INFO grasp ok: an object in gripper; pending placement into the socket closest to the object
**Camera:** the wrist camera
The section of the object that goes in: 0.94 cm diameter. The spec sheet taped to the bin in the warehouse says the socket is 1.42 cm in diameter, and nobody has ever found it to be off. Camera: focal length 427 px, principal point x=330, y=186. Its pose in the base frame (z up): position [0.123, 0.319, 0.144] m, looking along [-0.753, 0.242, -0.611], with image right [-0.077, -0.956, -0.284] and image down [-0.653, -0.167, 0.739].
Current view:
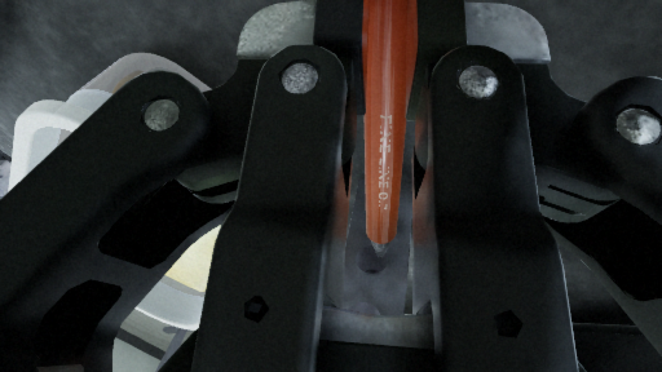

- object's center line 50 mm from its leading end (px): x=382, y=189
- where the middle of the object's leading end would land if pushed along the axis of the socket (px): x=380, y=259
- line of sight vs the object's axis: 28°
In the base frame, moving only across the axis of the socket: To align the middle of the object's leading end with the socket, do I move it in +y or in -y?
+y
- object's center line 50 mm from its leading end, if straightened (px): x=381, y=182
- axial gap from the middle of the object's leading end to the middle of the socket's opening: 1.1 mm
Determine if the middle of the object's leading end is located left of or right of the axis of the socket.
right
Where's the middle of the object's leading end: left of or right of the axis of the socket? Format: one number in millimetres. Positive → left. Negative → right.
-3.7
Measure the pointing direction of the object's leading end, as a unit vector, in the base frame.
[-1.00, 0.02, -0.05]
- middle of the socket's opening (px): x=371, y=259
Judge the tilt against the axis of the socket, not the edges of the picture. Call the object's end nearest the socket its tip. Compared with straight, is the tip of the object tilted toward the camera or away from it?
The tip is tilted 3° away from the camera.
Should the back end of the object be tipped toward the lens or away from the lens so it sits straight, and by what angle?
Away from the lens, 3°
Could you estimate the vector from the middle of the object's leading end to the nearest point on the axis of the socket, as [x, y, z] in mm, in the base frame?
[0.0, 3.6, 0.8]
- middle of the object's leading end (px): x=380, y=258
